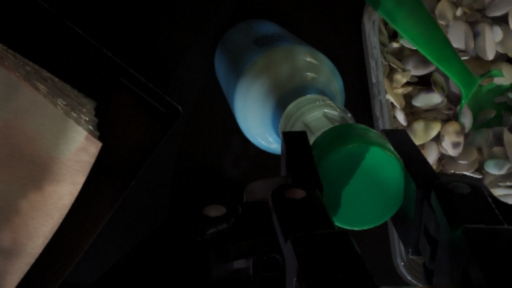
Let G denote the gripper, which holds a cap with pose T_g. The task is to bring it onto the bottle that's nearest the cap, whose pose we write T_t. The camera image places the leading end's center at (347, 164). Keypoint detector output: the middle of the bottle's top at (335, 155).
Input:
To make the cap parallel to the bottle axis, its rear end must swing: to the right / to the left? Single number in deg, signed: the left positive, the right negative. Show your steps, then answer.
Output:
Leading end at (347, 164)
10 mm back along its center line: (354, 176)
If it were straight, that would be at (359, 177)
The difference has a component of 4.6 px to the left
At about 3.51 px/mm, that's 4.6 / 3.51 = 1.3 mm
Its rear end leans asin(1.3 / 10) = 7° that way, so its leading end points to the right
=> -7
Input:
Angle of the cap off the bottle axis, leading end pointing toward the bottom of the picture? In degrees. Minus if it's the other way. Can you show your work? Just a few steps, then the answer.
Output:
Leading end at (347, 164)
10 mm back along its center line: (354, 176)
If it were straight, that would be at (359, 177)
The difference has a component of 1.4 px toward the top of the picture
At about 3.38 px/mm, that's 1.4 / 3.38 = 0.4 mm
Its rear end leans asin(0.4 / 10) = 2° that way, so its leading end points toward the bottom of the picture
=> 2
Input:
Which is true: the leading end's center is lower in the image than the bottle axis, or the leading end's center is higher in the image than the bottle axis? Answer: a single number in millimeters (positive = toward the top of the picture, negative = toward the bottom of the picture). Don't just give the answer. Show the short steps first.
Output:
Leading end at (347, 164), bottle at (335, 155)
Gap along the axis ≈ 12.6 mm
Pushed straight on, it lands at (335, 149)
Its miss has a component of 5.3 px toward the top of the picture
Scale that way ≈ 3.01 px/mm
Offset = 5.3 / 3.01 = 1.8 mm
=> 1.8
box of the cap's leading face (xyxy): [304, 122, 390, 204]
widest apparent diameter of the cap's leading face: 87 px
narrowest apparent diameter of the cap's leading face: 80 px
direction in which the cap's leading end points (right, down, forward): [-0.03, -0.29, 0.96]
